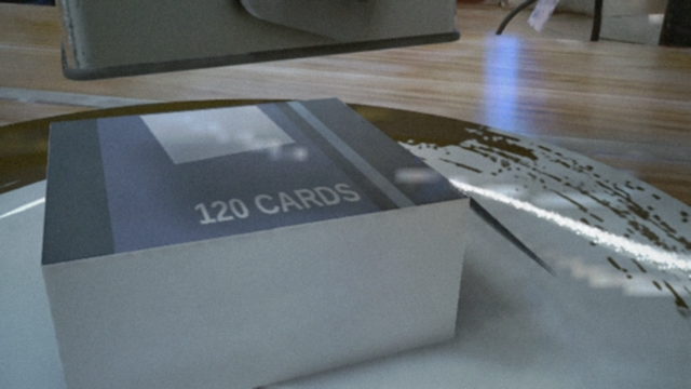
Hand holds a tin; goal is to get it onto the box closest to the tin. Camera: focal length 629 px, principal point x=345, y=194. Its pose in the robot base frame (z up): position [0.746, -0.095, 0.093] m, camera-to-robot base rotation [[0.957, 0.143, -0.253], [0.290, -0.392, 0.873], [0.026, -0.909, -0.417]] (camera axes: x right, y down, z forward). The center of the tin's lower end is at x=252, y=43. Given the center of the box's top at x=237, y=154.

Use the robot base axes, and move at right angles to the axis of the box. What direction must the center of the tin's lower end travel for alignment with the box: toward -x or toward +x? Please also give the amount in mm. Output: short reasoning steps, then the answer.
Move to the right ≈ -4.3 mm, along [0.90, 0.44, 0.00]
Move further from the camera ≈ 7.9 mm, along [-0.44, 0.90, 0.00]
x: -4.3 × 0.9 + 7.9 × -0.44 = -7.3 mm
Final answer: 7.3 mm -x
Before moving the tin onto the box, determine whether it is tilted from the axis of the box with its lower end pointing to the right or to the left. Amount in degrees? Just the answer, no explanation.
3° right
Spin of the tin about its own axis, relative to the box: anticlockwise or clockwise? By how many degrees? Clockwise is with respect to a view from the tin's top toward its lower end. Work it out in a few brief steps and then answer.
Across its lower end, its midline runs from x=62, y=61 to x=407, y=29
Matched to the box, that would run from x=62, y=61 to x=409, y=29
So it's rolled about 2° anticlockwise
Final answer: 2° anticlockwise
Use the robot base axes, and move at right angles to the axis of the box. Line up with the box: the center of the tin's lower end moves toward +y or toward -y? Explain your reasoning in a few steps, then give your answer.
Move to the right ≈ -4.3 mm, along [0.90, 0.44, 0.00]
Move further from the camera ≈ 7.9 mm, along [-0.44, 0.90, 0.00]
y: -4.3 × 0.44 + 7.9 × 0.9 = 5.2 mm
Final answer: +y
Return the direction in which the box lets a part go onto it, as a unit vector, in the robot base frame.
[0.00, 0.00, -1.00]
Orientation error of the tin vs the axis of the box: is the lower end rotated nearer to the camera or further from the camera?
nearer
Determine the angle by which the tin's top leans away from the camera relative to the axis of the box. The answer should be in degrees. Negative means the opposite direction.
+4
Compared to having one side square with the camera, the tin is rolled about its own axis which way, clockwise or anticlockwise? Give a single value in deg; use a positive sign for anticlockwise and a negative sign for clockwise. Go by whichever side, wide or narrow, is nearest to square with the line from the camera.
+15
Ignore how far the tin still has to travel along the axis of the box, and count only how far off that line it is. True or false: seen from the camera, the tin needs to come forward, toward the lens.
False
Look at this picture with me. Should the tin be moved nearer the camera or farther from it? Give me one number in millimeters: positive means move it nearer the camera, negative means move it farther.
-7.9 mm
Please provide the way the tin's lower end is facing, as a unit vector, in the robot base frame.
[0.08, -0.03, -1.00]
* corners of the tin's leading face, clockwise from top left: x=61, y=45, x=361, y=19, x=469, y=41, x=64, y=84
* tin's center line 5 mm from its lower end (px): x=249, y=19
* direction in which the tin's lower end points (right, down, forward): [0.04, 0.93, 0.37]
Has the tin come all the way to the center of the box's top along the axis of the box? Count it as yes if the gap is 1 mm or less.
no
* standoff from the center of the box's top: 27.5 mm
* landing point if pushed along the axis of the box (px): x=256, y=166
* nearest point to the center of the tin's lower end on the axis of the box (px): x=231, y=36
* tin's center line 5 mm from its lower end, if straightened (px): x=251, y=19
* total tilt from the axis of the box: 5°
